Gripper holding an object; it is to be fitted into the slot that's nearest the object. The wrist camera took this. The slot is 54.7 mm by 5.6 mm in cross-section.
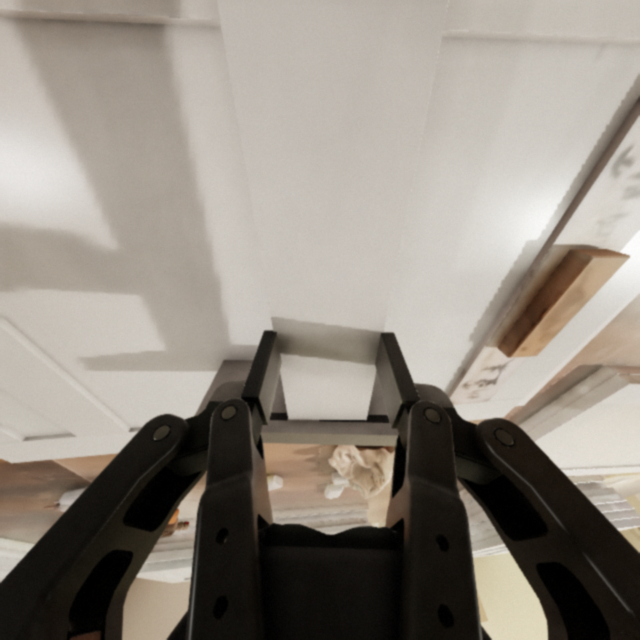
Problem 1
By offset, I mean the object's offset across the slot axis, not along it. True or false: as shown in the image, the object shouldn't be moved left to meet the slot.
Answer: True

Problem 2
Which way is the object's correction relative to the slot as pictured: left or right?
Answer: Right

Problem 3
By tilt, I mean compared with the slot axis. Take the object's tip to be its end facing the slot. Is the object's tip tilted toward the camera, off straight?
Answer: Yes.

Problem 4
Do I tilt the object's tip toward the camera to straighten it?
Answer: No.

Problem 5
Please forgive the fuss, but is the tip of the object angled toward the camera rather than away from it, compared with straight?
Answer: Yes
